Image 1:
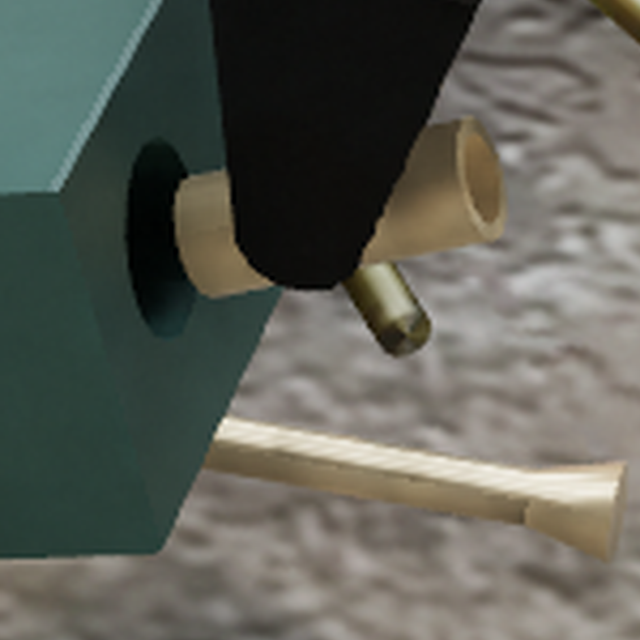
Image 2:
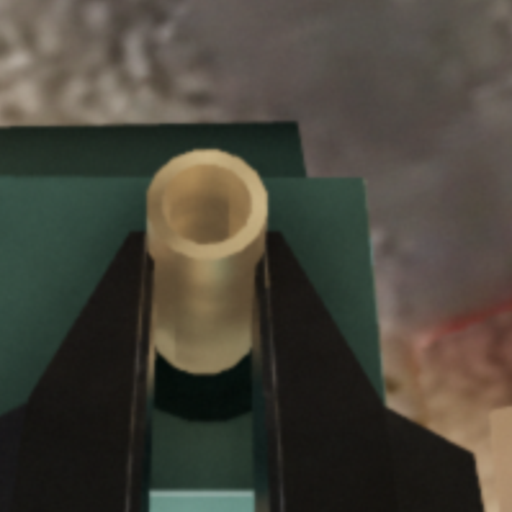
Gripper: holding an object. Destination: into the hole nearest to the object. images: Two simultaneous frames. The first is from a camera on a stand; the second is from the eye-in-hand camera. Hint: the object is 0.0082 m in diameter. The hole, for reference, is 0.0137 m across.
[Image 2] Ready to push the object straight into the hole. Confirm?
No. Tilt the object's tail end 9° away from the camera, pivoting on its leading end. Then push it straight in.
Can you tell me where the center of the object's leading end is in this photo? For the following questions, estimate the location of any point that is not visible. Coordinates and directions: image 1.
(201, 237)
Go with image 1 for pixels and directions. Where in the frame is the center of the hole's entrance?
(163, 239)
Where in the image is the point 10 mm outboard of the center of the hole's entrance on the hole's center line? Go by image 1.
(301, 232)
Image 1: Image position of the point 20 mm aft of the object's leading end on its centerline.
(472, 180)
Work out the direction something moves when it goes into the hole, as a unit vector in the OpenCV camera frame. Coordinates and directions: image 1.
[-0.95, 0.03, 0.32]
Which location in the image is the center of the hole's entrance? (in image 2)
(204, 342)
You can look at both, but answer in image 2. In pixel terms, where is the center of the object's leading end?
(203, 323)
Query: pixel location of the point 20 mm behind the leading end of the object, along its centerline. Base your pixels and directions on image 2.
(206, 208)
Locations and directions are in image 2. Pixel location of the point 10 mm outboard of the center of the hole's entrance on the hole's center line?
(209, 272)
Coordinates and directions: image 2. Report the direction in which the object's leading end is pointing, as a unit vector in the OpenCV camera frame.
[0.00, 0.54, 0.84]
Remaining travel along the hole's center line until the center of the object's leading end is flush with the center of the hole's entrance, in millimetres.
2.7 mm
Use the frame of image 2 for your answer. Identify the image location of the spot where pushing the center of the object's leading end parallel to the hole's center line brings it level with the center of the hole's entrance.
(202, 341)
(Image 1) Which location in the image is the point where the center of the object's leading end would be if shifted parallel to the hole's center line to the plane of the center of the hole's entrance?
(164, 239)
